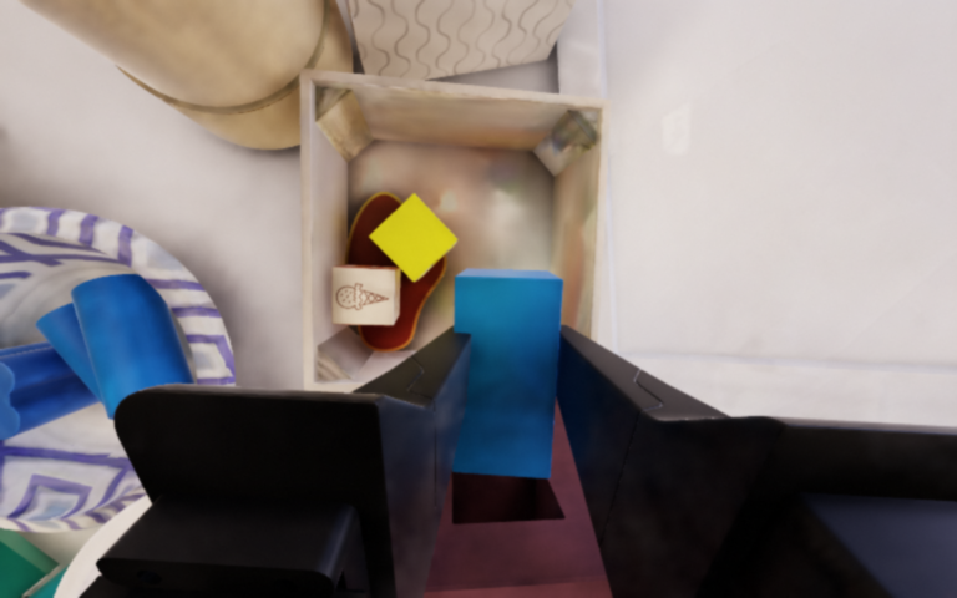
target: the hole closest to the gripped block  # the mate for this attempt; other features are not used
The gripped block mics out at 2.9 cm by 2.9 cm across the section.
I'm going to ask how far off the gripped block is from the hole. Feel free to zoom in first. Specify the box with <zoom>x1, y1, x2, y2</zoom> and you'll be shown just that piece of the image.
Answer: <zoom>300, 158, 740, 598</zoom>
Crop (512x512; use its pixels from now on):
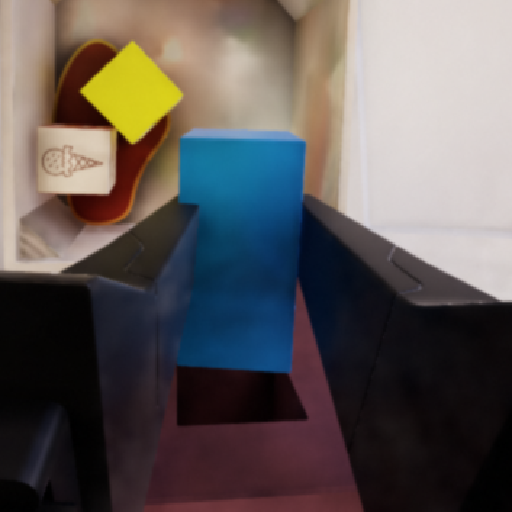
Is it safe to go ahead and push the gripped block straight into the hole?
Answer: No. Swing the gripped block's rear end 4° away from the camera, pivoting on its leading end. Turn it 9° counterclockwise, as seen from its rear end. Then guide it straight in.
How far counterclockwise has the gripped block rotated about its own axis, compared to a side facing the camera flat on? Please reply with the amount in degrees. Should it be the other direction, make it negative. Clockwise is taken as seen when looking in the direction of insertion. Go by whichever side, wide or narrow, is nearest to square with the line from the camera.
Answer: +1
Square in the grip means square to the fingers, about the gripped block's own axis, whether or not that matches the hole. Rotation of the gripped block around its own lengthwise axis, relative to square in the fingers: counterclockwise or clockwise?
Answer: clockwise
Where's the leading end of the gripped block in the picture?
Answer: [233, 336]
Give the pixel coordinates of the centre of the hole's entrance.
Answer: [234, 379]
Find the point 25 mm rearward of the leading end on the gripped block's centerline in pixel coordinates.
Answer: [236, 254]
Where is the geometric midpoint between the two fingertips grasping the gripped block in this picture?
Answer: [241, 208]
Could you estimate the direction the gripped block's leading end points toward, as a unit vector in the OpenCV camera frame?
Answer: [-0.02, 0.99, 0.17]
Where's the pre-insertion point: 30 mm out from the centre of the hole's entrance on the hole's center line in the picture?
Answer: [236, 282]
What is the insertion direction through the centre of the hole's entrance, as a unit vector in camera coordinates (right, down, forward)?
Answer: [-0.01, 1.00, 0.09]
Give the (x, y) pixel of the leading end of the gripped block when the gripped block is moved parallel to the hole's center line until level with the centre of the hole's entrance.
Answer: [232, 383]
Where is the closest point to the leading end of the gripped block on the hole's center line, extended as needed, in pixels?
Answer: [235, 333]
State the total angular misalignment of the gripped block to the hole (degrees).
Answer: 4
